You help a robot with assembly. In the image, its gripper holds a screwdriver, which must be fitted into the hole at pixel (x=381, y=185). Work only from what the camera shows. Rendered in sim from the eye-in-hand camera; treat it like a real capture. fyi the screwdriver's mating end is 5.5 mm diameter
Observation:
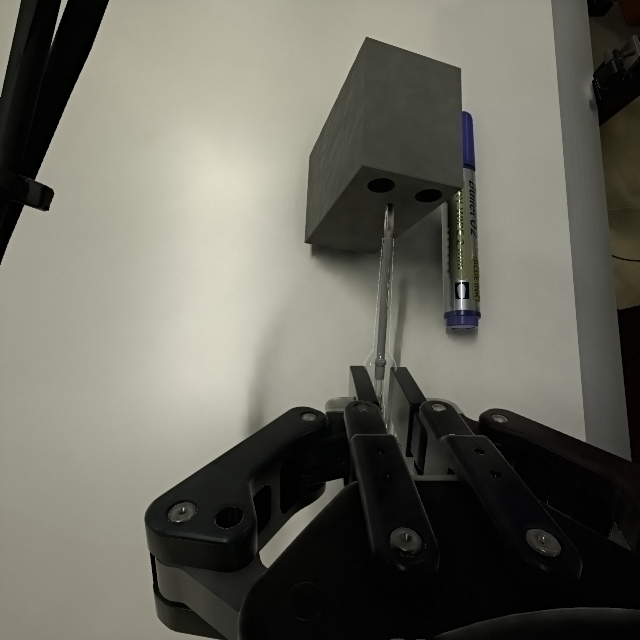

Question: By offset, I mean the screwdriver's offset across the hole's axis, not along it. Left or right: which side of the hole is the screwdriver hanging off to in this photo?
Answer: right
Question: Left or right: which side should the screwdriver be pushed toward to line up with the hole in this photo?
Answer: left
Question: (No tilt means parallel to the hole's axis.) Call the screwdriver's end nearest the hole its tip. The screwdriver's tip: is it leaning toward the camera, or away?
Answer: toward
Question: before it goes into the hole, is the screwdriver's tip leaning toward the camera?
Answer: yes
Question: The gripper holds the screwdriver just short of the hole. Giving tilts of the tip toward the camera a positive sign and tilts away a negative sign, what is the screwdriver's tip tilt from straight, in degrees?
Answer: +20°
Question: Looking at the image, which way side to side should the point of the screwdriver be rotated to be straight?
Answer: Left
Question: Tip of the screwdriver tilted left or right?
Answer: Right
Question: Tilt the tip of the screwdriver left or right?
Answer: Left
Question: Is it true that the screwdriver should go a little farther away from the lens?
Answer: No
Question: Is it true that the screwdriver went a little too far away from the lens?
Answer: Yes
